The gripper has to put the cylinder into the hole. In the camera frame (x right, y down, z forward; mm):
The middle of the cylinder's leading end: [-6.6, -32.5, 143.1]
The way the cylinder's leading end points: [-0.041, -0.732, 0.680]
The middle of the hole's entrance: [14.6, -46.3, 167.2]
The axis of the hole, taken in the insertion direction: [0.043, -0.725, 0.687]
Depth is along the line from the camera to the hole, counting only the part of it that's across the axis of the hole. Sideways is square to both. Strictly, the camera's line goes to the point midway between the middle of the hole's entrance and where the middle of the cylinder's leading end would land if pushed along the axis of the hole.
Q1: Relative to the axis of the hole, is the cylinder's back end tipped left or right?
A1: Right

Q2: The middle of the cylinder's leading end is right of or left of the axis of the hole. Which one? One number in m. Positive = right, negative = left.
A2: -0.0202

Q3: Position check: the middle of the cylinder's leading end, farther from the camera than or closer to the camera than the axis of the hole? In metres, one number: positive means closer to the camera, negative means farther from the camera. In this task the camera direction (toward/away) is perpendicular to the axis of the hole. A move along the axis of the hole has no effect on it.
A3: 0.0075

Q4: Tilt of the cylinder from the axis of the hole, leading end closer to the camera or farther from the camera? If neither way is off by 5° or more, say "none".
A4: none
